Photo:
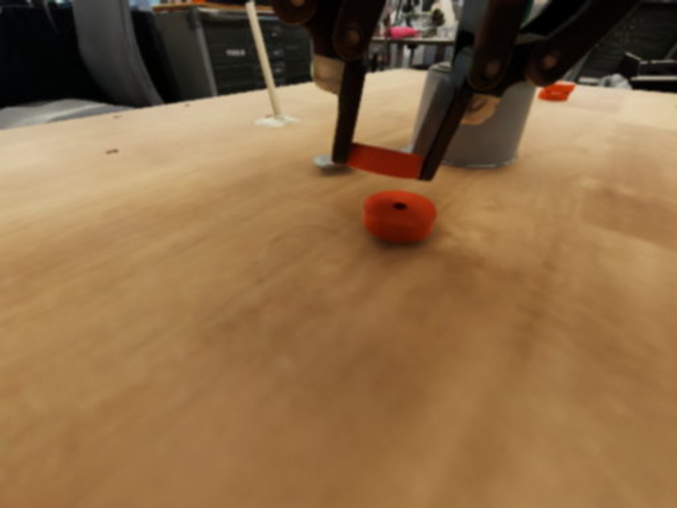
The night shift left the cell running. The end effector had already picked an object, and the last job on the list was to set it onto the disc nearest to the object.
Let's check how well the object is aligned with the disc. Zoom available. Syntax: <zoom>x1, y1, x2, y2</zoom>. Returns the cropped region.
<zoom>270, 70, 490, 290</zoom>
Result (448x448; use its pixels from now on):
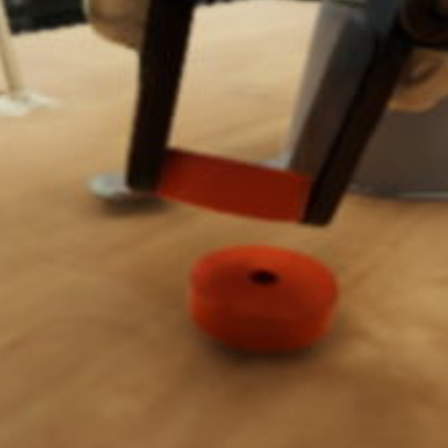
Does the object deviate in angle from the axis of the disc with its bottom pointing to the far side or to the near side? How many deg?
Near side, 19°
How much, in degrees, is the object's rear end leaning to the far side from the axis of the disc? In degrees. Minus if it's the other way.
19
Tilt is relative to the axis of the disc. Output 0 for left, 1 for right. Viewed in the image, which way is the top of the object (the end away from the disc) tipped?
1
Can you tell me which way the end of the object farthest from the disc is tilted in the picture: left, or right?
Right
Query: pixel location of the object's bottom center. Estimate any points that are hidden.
(222, 206)
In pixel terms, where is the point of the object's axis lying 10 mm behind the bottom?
(233, 160)
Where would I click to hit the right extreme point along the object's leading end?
(301, 223)
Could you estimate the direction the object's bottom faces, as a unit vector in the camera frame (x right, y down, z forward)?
[-0.18, 0.91, 0.37]
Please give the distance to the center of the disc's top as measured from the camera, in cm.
14.4 cm
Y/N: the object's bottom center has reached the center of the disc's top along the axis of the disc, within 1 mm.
No
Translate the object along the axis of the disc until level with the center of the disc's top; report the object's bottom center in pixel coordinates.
(215, 274)
